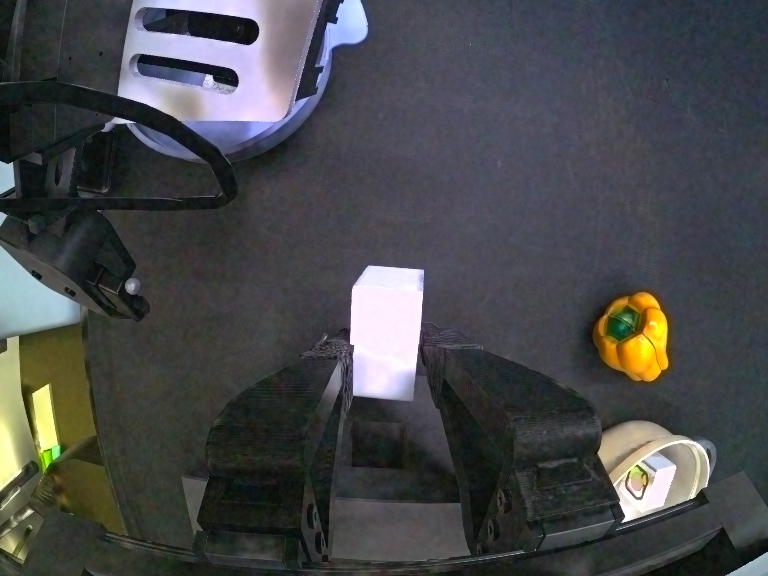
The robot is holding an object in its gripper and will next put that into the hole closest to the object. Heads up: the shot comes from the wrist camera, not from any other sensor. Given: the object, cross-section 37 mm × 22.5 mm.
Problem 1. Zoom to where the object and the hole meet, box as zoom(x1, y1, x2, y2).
zoom(220, 226, 570, 576)
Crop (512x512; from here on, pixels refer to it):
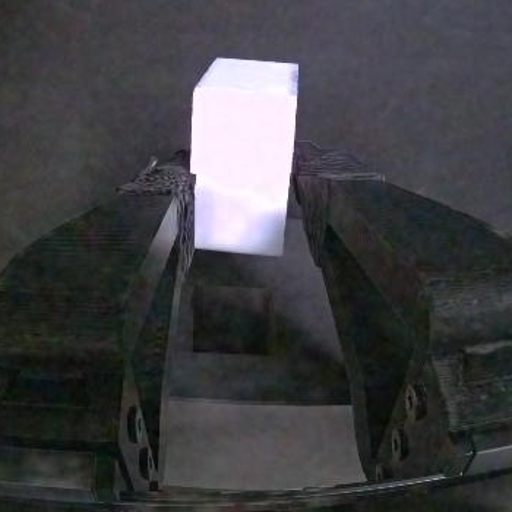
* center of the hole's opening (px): (231, 316)
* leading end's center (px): (242, 220)
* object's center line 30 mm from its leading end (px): (249, 109)
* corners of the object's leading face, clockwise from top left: (211, 188), (286, 195), (281, 260), (188, 250)
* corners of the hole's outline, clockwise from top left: (193, 284), (271, 288), (279, 355), (181, 351)
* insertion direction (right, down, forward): [-0.05, 0.99, 0.12]
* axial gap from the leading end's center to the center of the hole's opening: 27.7 mm
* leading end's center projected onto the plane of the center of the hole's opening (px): (237, 313)
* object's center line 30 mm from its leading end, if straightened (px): (248, 106)
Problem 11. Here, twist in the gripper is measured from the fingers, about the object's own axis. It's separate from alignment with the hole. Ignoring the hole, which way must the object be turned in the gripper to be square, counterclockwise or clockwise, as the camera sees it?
It must be turned counterclockwise in the gripper.
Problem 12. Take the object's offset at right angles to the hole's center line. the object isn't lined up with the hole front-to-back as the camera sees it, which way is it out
back, away from the camera
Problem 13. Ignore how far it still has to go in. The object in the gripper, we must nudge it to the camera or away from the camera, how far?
To the camera, 2.0 mm.
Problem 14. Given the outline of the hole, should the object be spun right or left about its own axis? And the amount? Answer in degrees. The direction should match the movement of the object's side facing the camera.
right, 5°
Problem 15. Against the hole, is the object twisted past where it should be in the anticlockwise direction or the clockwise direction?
clockwise
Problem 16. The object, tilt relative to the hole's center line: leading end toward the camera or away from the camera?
away
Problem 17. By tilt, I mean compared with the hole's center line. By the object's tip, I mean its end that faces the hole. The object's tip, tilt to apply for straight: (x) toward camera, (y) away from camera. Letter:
x
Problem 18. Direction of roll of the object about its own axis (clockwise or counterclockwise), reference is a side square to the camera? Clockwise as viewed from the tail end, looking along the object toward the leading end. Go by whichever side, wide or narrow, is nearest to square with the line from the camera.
clockwise
